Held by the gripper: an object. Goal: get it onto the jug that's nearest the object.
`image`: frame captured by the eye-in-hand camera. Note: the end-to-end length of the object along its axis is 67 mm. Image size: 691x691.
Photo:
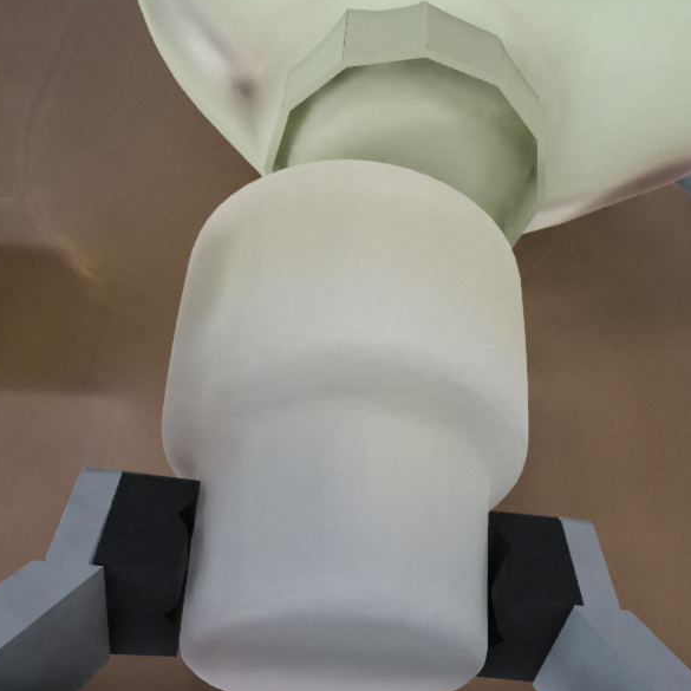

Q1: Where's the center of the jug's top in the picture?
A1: [407, 184]
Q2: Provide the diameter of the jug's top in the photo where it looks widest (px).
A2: 283 px
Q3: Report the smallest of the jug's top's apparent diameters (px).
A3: 235 px
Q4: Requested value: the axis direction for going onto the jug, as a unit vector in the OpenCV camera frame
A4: [0.00, -0.81, 0.58]
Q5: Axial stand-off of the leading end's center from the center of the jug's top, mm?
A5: 18.5 mm
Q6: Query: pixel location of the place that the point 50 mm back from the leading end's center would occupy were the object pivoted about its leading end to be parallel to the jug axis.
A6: [340, 549]
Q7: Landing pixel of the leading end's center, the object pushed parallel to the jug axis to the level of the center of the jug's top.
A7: [361, 224]
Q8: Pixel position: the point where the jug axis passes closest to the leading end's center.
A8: [406, 254]
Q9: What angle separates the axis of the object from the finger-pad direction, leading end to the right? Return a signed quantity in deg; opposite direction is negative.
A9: 0
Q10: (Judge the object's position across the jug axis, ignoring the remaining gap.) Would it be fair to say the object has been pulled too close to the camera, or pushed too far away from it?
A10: pushed
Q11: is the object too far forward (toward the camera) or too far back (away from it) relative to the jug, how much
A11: too far back, 10.0 mm
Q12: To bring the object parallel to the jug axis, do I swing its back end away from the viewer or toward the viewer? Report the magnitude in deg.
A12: Away, 1 degree
